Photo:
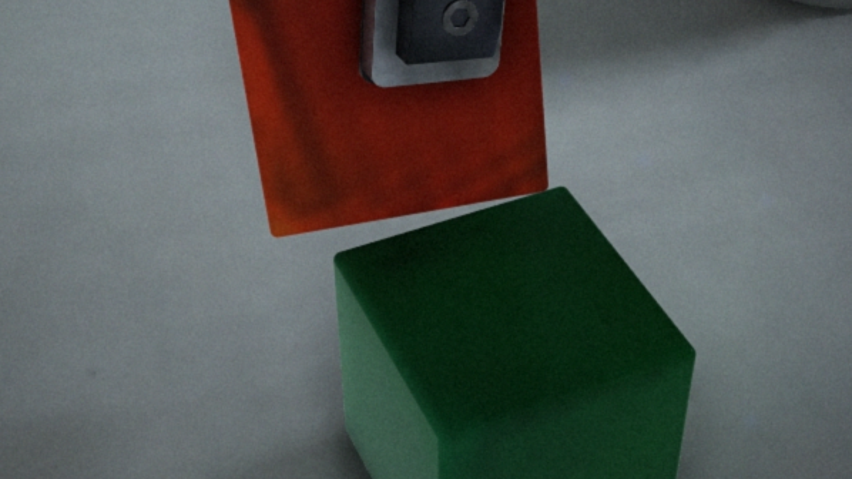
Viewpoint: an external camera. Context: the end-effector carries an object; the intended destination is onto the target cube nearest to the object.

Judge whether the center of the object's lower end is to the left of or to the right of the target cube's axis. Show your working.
Bottom at (390, 153), target cube at (508, 299)
Gap along the axis ≈ 12.8 mm
Pushed straight on, it lands at (392, 205)
Its miss has a component of 115.1 px to the left
Scale that way ≈ 5.39 px/mm
Offset = 115.1 / 5.39 = 21.4 mm
So: left
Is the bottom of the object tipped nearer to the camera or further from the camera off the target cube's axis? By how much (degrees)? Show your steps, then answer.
Bottom at (390, 153)
10 mm back along its center line: (384, 105)
If it were straight, that would be at (389, 110)
The difference has a component of 6.1 px further from the camera
At about 3.32 px/mm, that's 6.1 / 3.32 = 1.8 mm
Its back end leans asin(1.8 / 10) = 10° that way, so its bottom points nearer to the camera
So: 10° nearer
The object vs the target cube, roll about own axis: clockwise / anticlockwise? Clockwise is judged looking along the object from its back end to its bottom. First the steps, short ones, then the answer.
Across its bottom, its midline runs from (260, 175) to (519, 131)
Matched to the target cube, that would run from (266, 189) to (509, 119)
So it's rolled about 13° clockwise
So: clockwise
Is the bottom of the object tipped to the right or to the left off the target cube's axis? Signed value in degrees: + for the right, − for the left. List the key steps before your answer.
Bottom at (390, 153)
10 mm back along its center line: (384, 105)
If it were straight, that would be at (389, 110)
The difference has a component of 4.9 px to the left
At about 5.48 px/mm, that's 4.9 / 5.48 = 0.9 mm
Its back end leans asin(0.9 / 10) = 5° that way, so its bottom points to the right
So: 5
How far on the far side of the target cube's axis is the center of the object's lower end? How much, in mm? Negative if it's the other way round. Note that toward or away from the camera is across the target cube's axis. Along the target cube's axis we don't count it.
25.9
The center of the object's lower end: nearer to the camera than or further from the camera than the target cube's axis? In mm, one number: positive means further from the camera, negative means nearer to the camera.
25.9
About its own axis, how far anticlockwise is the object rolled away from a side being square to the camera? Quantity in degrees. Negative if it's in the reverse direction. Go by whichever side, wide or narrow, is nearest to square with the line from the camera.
5
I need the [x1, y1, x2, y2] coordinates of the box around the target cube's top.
[329, 180, 701, 439]
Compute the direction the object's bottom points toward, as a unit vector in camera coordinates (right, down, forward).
[0.12, 0.84, 0.54]
